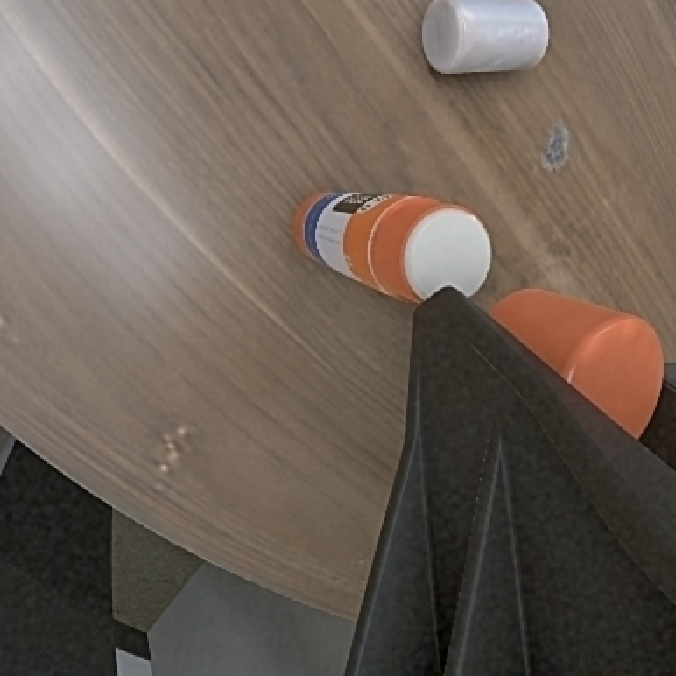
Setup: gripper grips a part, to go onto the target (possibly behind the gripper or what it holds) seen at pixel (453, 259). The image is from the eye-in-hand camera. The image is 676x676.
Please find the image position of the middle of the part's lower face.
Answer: [523, 357]

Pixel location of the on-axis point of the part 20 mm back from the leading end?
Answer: [599, 390]

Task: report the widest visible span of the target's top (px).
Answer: 99 px

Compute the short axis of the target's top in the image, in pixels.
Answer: 83 px

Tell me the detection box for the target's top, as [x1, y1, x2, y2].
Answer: [409, 209, 493, 307]

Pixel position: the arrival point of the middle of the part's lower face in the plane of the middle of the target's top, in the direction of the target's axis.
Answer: [452, 325]

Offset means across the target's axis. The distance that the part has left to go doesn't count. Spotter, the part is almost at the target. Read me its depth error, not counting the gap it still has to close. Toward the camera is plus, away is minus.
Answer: -5.9 mm

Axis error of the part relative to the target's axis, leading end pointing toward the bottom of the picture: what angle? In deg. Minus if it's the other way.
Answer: 0

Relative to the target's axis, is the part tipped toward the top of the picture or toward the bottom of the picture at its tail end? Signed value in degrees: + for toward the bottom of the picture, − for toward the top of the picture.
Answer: 0

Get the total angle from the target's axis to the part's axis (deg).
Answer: 0 degrees
